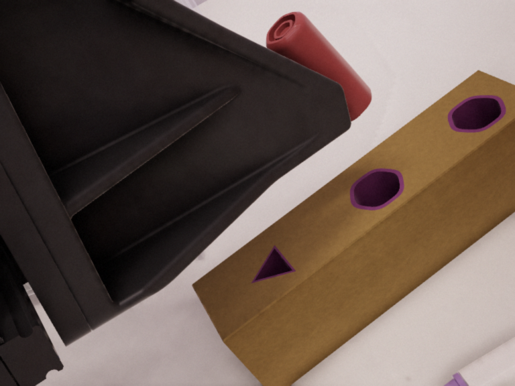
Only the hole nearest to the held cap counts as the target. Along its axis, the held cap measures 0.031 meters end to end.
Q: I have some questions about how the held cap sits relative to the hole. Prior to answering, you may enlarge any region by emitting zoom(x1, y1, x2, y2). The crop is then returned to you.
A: zoom(170, 0, 480, 310)
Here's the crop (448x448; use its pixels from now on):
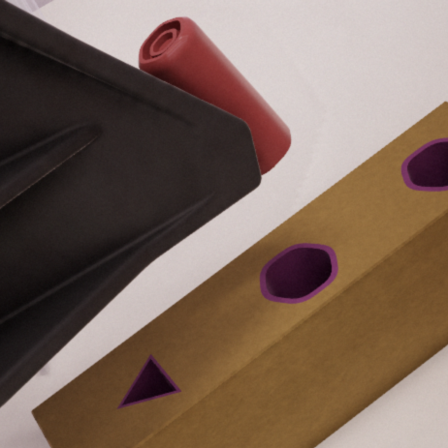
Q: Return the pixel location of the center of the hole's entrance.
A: (297, 272)
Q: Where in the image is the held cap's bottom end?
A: (263, 152)
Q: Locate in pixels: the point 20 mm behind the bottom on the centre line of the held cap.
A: (199, 81)
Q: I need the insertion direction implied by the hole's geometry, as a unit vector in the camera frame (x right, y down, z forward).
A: [0.44, 0.67, 0.60]
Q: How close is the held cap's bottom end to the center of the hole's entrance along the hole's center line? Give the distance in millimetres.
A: 29 mm
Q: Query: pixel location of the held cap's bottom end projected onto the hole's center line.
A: (245, 166)
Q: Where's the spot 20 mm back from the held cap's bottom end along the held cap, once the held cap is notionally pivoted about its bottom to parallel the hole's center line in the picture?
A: (222, 64)
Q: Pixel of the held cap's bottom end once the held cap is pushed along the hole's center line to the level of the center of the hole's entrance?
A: (313, 259)
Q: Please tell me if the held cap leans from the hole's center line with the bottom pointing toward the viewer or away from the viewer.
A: Away
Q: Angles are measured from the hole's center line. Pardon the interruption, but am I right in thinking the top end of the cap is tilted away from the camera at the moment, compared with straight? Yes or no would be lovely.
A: No
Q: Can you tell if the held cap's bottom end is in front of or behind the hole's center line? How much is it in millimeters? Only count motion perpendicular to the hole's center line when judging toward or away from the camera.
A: 2 mm behind
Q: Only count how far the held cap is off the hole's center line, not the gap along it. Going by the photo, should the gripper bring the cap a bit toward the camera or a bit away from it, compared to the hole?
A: A bit toward the camera, 2 mm.
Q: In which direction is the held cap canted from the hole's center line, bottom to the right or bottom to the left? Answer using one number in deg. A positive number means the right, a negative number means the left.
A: 14
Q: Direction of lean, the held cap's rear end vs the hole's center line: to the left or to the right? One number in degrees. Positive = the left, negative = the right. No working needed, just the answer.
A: 14
